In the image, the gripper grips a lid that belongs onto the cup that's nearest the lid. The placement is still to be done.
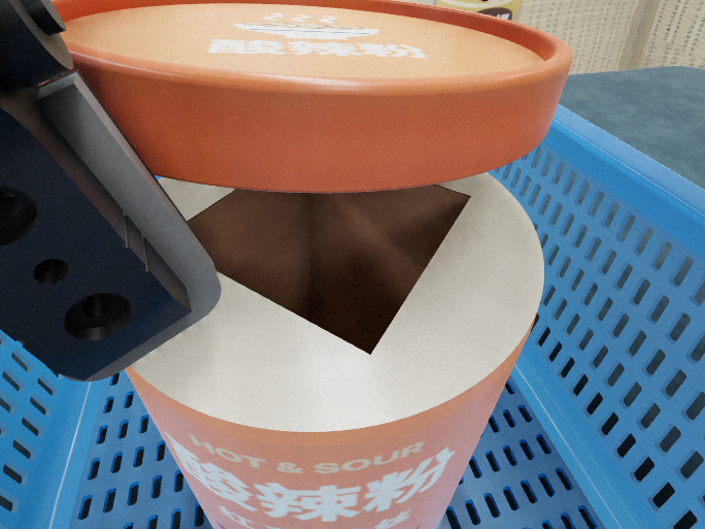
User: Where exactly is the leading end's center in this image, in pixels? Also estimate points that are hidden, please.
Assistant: (310, 78)
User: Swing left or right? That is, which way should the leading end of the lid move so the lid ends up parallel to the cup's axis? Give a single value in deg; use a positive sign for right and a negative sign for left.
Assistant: 4
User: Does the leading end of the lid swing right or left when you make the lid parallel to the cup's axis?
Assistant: Right
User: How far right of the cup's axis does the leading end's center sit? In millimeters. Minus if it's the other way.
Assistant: -4
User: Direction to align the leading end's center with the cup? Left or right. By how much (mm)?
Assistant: Right, 4 mm
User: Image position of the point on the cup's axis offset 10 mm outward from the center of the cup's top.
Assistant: (327, 184)
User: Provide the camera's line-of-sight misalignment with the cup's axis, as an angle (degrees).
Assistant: 52°
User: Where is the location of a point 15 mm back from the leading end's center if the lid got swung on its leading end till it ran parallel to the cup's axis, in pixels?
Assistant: (308, 19)
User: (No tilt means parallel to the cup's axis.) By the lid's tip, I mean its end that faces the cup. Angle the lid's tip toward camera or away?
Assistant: away
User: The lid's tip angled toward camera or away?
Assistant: toward
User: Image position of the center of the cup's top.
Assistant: (328, 215)
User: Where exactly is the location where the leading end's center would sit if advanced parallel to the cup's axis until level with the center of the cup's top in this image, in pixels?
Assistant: (313, 188)
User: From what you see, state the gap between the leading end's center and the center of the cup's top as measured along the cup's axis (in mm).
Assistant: 34 mm
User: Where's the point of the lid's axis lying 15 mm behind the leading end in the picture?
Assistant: (312, 19)
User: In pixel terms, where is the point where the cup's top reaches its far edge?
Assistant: (324, 126)
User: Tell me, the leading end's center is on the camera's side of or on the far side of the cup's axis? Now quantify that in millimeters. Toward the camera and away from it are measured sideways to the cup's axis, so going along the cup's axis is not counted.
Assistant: Far side, 13 mm
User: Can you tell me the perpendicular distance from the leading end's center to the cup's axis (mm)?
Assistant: 14 mm
